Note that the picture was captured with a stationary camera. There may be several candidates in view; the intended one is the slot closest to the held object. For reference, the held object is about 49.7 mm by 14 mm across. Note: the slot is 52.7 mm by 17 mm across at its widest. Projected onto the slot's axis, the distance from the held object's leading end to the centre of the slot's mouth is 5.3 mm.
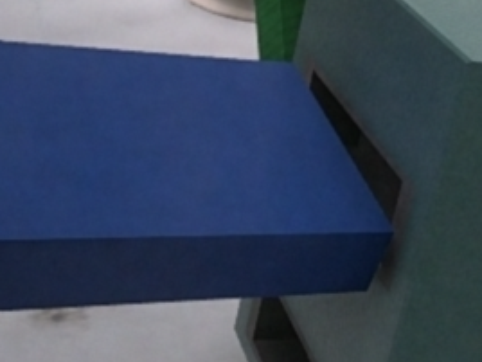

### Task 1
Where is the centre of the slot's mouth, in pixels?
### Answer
[343, 160]
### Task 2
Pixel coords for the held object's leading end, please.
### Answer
[328, 169]
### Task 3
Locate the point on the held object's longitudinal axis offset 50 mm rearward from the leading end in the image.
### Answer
[53, 165]
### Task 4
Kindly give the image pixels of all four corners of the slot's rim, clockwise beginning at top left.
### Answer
[313, 69], [402, 181], [380, 269], [296, 142]
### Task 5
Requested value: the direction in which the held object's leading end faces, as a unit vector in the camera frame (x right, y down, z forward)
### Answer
[0.81, 0.07, 0.58]
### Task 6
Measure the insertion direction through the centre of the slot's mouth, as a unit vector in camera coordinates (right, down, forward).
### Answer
[0.88, 0.10, 0.46]
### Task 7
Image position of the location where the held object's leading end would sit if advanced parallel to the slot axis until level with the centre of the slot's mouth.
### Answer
[355, 171]
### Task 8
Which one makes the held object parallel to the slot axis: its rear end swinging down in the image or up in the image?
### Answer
Up
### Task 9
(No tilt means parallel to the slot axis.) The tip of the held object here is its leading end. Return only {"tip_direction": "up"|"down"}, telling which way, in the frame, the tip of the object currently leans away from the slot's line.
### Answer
{"tip_direction": "up"}
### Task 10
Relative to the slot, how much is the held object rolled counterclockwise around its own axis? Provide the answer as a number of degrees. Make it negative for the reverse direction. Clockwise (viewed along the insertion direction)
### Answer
-13
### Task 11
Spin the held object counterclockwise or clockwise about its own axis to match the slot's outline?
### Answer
Counterclockwise
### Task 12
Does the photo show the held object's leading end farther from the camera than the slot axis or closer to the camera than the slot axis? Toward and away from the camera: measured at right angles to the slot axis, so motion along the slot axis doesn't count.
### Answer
Closer
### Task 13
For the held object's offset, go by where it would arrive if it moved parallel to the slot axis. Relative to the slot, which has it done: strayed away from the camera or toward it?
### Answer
toward
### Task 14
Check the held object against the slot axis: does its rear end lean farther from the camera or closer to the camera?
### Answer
Closer
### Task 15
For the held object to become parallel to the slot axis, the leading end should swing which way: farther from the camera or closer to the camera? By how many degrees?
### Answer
Closer, 8°
